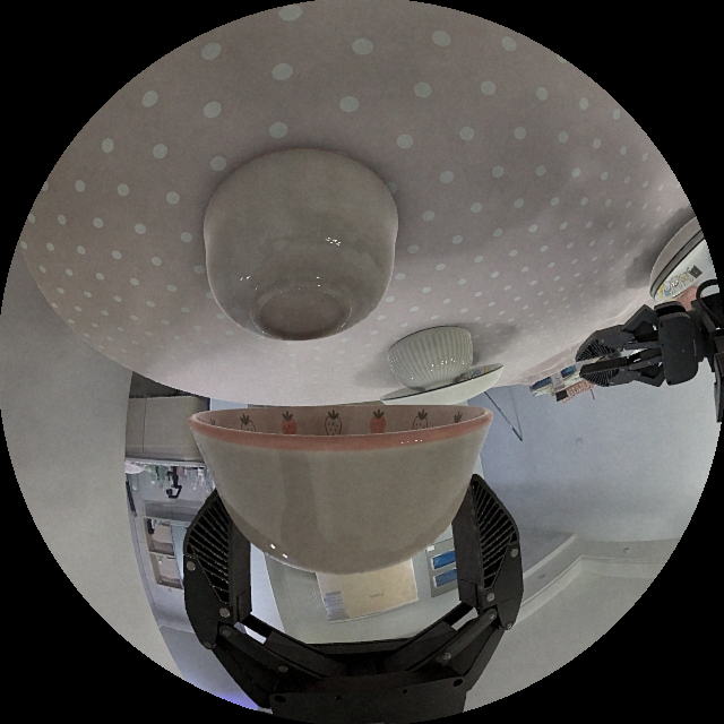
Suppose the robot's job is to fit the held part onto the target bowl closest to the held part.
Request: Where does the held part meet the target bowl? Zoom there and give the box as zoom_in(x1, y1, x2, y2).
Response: zoom_in(180, 260, 600, 680)
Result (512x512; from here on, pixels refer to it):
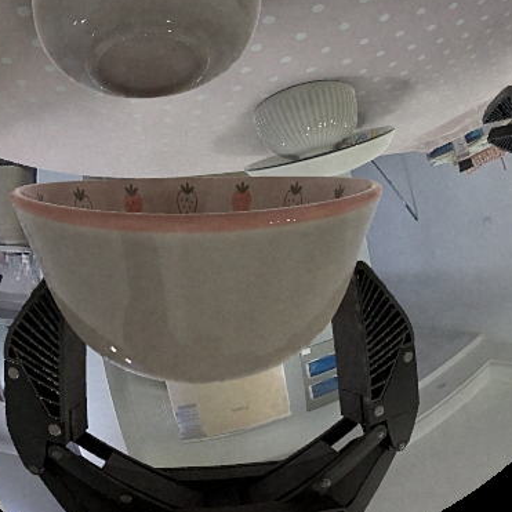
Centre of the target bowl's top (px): (147, 69)
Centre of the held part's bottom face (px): (196, 185)
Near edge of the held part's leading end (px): (216, 214)
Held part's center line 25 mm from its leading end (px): (198, 252)
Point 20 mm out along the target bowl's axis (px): (149, 114)
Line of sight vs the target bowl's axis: 56°
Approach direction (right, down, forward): [-0.15, -0.92, 0.37]
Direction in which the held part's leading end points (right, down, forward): [-0.02, -0.99, 0.12]
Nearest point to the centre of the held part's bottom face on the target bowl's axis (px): (155, 187)
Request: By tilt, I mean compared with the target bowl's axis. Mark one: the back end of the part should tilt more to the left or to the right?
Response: right
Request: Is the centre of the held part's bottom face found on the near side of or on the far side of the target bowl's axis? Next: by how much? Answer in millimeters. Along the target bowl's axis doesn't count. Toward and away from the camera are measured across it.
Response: 3.4 mm to the far side
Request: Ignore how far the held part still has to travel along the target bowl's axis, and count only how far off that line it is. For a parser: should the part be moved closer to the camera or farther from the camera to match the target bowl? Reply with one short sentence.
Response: It should be moved closer to the camera.
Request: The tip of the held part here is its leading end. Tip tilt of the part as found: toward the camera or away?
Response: As found, the tip is tilted 16° toward the camera.
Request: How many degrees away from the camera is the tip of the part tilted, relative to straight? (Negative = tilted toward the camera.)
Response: -16°
